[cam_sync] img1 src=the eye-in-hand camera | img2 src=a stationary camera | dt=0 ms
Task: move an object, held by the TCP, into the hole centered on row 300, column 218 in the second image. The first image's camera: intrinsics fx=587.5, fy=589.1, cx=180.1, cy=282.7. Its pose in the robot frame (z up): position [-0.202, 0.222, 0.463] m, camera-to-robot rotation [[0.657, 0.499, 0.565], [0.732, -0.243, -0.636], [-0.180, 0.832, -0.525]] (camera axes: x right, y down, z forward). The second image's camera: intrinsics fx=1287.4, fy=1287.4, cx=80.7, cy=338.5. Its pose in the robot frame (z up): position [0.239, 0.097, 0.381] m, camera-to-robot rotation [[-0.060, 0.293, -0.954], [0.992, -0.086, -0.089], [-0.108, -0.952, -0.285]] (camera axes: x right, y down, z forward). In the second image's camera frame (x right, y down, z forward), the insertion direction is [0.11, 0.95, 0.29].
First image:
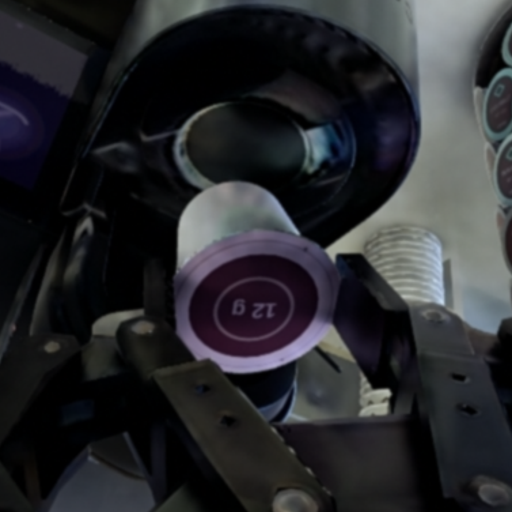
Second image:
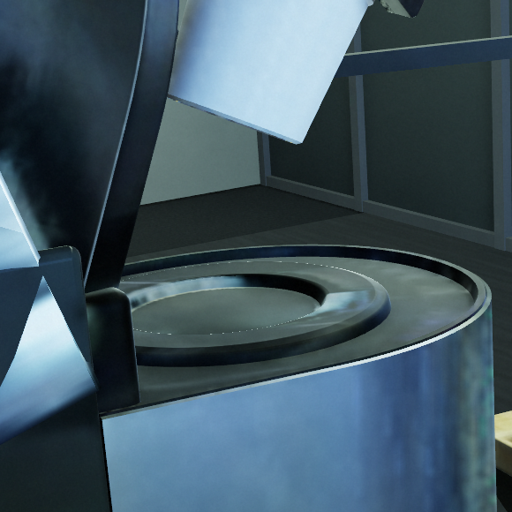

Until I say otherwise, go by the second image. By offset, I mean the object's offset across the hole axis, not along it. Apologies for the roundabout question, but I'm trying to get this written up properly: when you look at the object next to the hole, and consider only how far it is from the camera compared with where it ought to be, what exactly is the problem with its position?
It's too far from the camera

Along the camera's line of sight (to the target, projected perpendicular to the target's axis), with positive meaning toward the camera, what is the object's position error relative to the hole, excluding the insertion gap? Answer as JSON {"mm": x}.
{"mm": -7.3}

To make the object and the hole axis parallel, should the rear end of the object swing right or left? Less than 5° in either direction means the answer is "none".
Left

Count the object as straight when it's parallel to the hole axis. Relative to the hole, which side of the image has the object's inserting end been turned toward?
Left

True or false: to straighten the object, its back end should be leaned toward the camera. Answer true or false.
true

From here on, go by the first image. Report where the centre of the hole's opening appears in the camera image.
(243, 157)

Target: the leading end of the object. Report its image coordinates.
(231, 229)

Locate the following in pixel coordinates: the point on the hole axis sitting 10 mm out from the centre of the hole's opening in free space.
(240, 175)

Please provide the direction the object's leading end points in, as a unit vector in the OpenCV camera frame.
[-0.08, -0.58, 0.81]

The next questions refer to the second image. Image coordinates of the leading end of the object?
(230, 120)

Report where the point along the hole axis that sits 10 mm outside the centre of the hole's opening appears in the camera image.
(215, 262)

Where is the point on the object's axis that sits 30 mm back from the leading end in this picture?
(274, 3)

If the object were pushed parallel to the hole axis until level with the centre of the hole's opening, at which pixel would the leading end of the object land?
(243, 291)

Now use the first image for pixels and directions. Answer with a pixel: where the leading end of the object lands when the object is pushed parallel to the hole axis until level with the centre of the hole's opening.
(246, 139)
